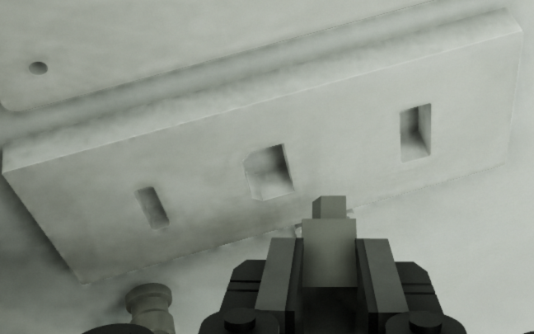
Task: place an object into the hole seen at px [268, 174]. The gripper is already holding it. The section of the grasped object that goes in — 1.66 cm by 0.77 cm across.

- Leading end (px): (329, 220)
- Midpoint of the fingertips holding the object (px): (329, 295)
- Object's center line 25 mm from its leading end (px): (330, 311)
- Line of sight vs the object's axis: 48°
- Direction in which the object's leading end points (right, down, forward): [0.04, -0.63, 0.77]
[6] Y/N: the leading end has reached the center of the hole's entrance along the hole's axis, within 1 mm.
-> No
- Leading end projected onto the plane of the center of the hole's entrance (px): (315, 176)
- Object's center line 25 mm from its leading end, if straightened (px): (361, 316)
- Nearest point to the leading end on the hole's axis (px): (280, 219)
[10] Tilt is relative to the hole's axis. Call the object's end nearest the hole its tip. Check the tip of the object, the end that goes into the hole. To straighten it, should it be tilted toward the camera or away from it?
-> Toward the camera
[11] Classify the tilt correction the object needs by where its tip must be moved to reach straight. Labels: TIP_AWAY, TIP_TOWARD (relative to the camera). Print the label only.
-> TIP_TOWARD
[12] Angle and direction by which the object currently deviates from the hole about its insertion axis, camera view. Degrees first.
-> 6° clockwise
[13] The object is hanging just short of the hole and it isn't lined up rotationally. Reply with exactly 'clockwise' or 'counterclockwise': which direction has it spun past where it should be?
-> clockwise
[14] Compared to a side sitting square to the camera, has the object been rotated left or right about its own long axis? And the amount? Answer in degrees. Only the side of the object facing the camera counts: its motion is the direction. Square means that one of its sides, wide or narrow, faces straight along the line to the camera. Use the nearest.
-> Left, 1°
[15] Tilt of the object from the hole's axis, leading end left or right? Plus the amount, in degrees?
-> Right, 14°
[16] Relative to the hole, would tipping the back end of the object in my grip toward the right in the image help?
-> Yes
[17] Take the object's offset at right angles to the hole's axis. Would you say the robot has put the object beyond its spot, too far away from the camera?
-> Yes
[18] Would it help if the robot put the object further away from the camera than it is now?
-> No
